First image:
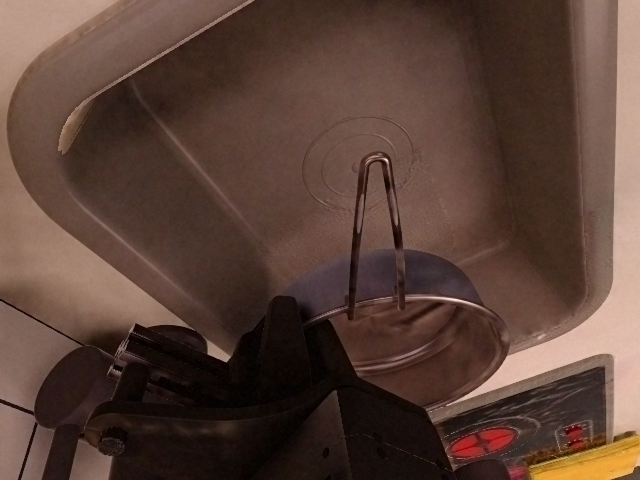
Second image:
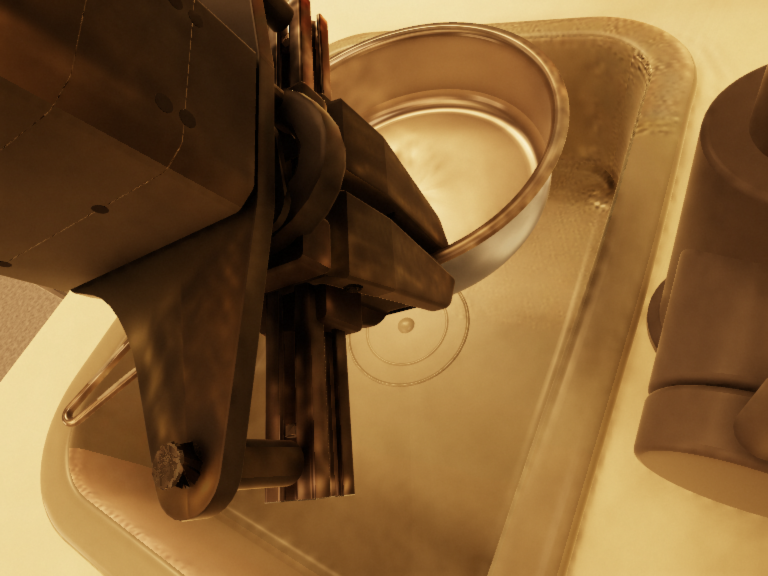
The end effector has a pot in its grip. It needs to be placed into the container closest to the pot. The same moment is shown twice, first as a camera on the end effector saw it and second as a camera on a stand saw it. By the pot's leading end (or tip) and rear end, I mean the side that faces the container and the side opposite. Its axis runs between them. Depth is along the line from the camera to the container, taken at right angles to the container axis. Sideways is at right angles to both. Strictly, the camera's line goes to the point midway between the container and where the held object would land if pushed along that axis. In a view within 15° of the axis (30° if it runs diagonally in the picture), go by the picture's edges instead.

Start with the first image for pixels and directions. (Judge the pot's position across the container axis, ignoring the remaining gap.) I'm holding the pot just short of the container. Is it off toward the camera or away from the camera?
It's off away from the camera.

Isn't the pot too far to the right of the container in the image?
No

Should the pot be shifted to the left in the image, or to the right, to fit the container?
It should be shifted to the right.

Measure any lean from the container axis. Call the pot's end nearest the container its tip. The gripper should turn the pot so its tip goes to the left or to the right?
So the tip goes to the left.
